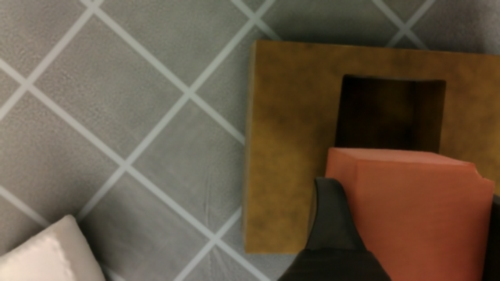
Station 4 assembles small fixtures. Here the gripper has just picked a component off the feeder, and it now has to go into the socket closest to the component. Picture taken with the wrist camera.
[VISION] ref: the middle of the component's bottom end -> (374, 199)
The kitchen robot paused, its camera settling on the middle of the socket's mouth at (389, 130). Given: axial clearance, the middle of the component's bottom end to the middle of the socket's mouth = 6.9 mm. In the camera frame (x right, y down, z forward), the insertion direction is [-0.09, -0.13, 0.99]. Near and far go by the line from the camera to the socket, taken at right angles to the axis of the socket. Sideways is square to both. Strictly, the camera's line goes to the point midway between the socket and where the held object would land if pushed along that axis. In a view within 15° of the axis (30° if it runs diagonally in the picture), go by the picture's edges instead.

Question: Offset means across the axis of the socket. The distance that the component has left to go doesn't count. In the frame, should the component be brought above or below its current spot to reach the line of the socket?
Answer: Above
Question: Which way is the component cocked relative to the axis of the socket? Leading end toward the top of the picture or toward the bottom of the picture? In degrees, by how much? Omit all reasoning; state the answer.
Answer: 0 deg
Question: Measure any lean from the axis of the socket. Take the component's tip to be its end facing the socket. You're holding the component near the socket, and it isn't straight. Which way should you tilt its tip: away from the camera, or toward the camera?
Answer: toward
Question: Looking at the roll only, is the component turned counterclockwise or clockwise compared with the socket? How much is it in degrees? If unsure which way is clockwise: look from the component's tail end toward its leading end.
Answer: clockwise, 1 deg
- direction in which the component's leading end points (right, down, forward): [0.00, -0.09, 1.00]
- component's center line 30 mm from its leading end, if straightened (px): (420, 231)
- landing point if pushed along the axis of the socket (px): (366, 194)
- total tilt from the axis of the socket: 6 deg
